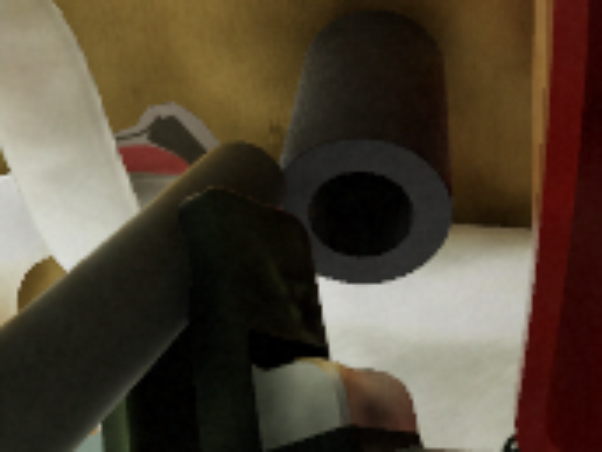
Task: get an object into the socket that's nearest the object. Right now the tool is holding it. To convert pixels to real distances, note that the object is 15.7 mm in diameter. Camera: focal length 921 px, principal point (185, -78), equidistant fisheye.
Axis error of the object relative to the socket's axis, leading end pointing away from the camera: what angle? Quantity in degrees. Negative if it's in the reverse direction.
8

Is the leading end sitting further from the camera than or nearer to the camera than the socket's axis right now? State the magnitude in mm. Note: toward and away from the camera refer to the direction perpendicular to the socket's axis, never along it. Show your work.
Leading end at (245, 181), socket at (360, 215)
Gap along the axis ≈ 4.9 mm
Pushed straight in, it lands at (250, 165)
Its miss has a component of 29.6 px nearer to the camera
Scale that way ≈ 4.69 px/mm
Offset = 29.6 / 4.69 = 6.3 mm
Answer: 6.3 mm nearer
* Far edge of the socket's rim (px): (350, 256)
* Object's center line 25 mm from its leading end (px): (183, 245)
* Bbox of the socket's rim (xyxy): [307, 171, 414, 257]
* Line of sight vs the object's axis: 31°
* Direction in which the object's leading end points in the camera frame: [0.42, -0.13, 0.90]
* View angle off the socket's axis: 36°
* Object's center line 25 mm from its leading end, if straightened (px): (216, 274)
